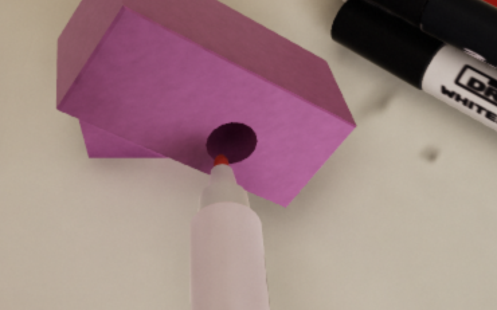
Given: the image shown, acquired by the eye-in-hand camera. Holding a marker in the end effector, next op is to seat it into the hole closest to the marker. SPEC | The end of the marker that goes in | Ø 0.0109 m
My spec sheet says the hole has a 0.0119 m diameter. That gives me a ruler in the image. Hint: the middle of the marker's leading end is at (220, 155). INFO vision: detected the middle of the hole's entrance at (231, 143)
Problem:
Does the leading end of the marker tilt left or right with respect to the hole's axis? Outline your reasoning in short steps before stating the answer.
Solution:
Leading end at (220, 155)
30 mm back along its center line: (226, 250)
If it were straight, that would be at (242, 246)
The difference has a component of 16.3 px left
At about 4.99 px/mm, that's 16.3 / 4.99 = 3.3 mm
Its back end leans asin(3.3 / 30) = 6° that way, so its leading end points right
=> right

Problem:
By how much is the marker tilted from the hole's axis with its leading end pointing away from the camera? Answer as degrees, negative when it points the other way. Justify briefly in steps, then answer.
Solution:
If it were straight, the marker would be seen about 39° from end-on
It's seen about 40° from end-on
Its back end leans 40 - 39 = 1° away from the camera, so its leading end points toward the camera
=> -1
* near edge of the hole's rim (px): (226, 123)
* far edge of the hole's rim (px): (236, 162)
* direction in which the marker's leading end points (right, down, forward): [-0.09, -0.64, 0.76]
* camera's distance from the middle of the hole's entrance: 19.1 cm
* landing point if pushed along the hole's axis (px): (218, 145)
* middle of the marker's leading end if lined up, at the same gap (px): (234, 152)
